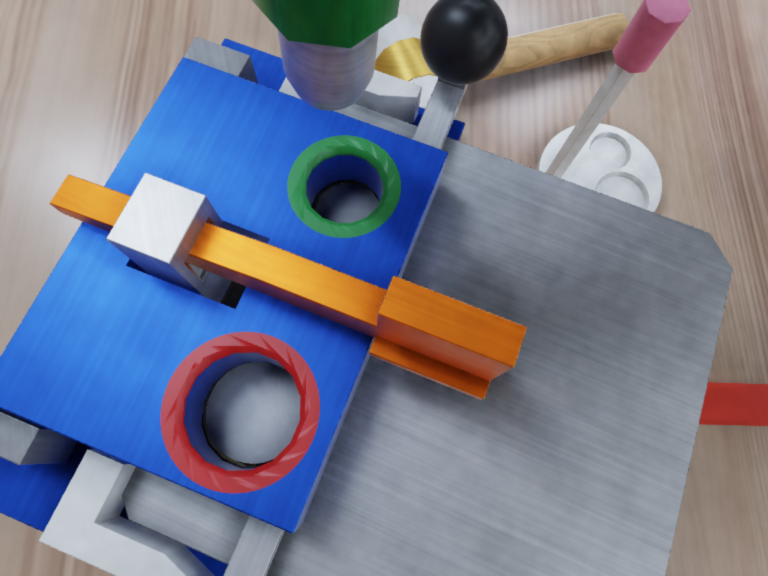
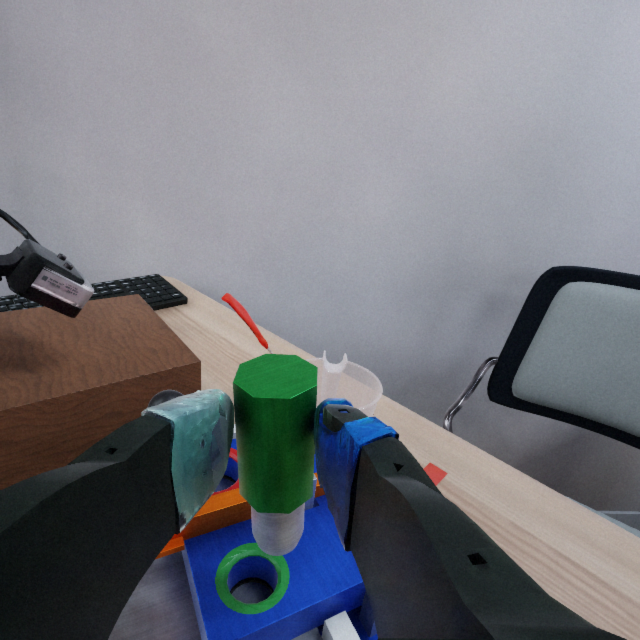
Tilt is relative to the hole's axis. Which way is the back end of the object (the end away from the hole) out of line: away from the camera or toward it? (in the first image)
Toward it
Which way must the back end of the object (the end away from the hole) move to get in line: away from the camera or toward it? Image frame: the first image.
Away from the camera
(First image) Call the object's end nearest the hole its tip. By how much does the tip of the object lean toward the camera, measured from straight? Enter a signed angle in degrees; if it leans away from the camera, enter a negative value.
-3°
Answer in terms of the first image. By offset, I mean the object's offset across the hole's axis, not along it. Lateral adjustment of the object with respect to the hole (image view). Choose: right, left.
Right
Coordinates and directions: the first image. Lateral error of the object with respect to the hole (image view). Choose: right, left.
Left
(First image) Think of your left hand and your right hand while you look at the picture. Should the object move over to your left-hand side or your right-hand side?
It should move over to the right-hand side.
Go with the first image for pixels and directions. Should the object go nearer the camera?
Yes
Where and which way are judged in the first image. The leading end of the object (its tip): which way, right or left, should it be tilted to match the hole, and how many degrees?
Right, 3°
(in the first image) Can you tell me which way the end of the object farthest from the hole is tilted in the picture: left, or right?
Right
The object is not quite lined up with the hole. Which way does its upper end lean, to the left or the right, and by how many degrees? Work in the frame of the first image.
To the right, 3°
